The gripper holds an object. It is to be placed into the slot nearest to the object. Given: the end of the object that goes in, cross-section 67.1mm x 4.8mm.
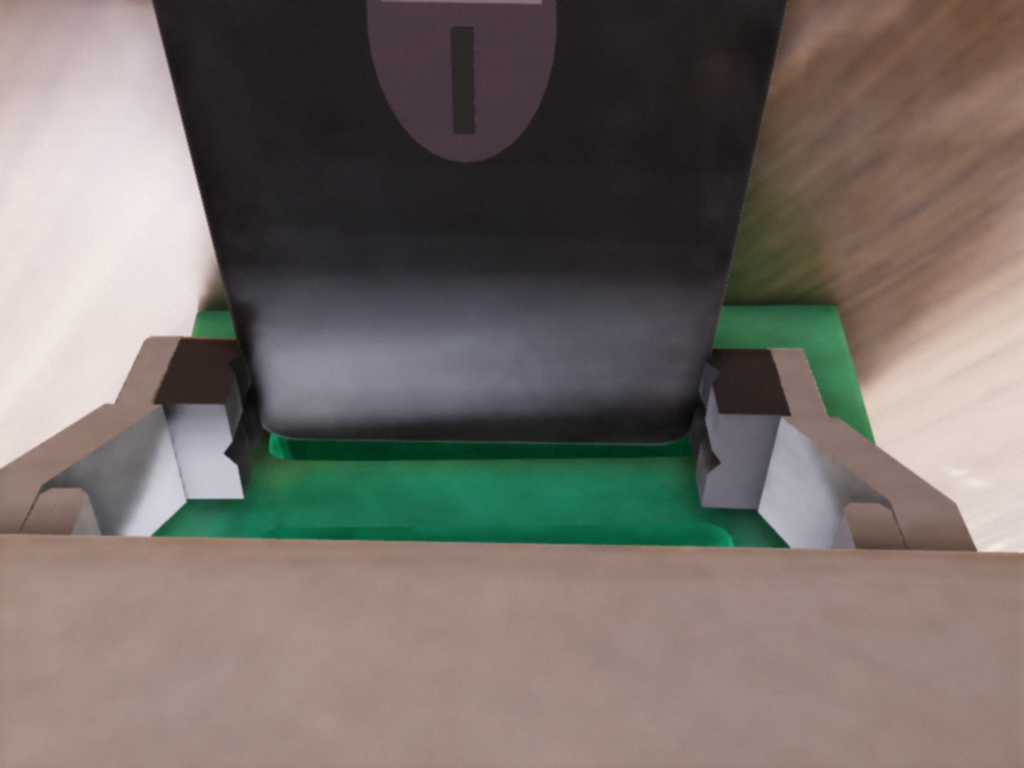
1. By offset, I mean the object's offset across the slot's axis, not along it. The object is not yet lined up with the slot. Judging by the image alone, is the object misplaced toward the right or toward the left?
Toward the left
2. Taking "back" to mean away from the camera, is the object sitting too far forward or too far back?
too far forward
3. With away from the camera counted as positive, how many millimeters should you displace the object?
4.1 mm
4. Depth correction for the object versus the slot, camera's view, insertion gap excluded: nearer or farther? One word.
farther
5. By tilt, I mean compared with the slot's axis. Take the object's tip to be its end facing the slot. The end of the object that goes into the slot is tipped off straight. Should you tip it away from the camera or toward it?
away
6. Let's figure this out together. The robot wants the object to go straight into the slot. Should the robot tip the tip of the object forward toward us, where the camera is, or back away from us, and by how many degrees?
Back away from us, 4 degrees.
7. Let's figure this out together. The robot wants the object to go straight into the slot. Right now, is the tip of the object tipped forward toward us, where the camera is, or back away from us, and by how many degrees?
Forward toward us, 4 degrees.
